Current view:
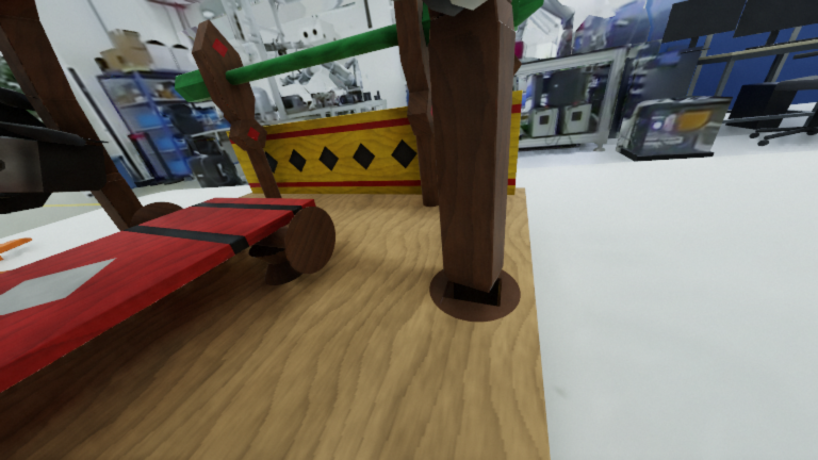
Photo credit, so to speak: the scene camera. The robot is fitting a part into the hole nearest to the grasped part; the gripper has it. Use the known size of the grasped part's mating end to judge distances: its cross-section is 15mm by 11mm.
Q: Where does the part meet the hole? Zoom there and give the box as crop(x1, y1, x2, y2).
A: crop(360, 90, 590, 320)
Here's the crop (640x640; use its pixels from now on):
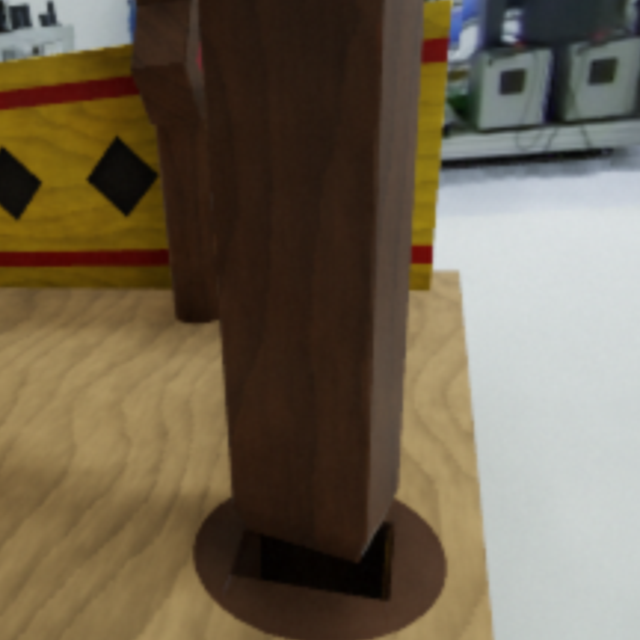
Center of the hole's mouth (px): [314, 547]
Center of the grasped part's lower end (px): [315, 525]
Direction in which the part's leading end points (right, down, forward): [0.12, 0.90, 0.42]
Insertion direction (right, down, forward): [0.12, 0.88, 0.45]
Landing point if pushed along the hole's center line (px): [315, 548]
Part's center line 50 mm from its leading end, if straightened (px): [311, 29]

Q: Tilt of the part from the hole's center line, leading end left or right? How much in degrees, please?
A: 0°

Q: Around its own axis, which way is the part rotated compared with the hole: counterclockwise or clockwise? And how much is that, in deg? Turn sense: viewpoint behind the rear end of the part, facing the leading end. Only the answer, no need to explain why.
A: Clockwise, 14°

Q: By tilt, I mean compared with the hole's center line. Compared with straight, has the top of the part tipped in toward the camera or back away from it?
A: It has tipped 2 degrees back away from the camera.

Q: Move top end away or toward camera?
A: toward
